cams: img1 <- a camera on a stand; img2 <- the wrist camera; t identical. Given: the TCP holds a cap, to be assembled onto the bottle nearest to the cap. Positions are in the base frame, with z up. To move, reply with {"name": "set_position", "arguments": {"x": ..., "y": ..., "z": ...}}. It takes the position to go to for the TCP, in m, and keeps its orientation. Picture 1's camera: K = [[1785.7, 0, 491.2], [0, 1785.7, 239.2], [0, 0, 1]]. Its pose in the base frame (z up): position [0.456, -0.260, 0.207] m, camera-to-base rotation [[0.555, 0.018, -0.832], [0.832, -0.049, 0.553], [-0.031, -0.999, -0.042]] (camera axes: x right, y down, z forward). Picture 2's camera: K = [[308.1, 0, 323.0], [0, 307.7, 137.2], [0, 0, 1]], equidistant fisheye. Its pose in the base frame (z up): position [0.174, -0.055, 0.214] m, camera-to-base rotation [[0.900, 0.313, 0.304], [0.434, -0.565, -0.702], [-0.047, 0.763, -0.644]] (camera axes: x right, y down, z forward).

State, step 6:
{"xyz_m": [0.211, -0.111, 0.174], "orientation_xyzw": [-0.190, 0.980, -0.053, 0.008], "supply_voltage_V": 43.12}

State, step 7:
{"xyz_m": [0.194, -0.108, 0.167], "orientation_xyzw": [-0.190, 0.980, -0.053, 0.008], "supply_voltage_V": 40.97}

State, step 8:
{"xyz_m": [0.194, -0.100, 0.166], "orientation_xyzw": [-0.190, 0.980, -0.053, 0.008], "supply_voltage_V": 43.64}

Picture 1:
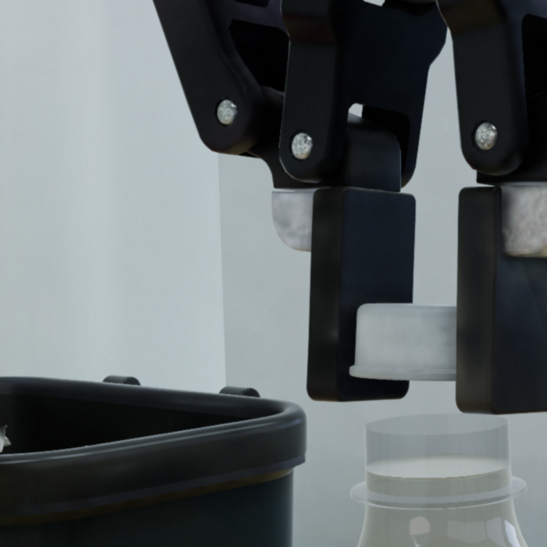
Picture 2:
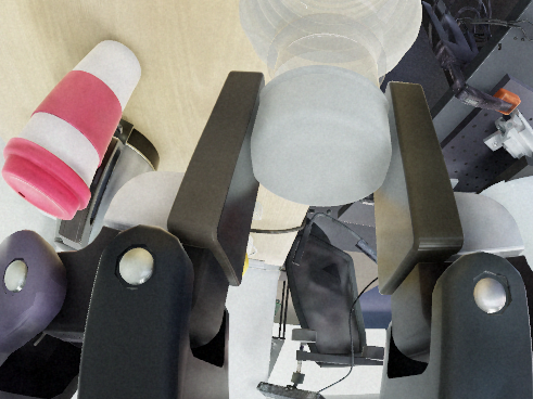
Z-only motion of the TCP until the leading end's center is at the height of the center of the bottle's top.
{"name": "set_position", "arguments": {"x": 0.194, "y": -0.100, "z": 0.150}}
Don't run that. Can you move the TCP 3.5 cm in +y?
{"name": "set_position", "arguments": {"x": 0.194, "y": -0.065, "z": 0.166}}
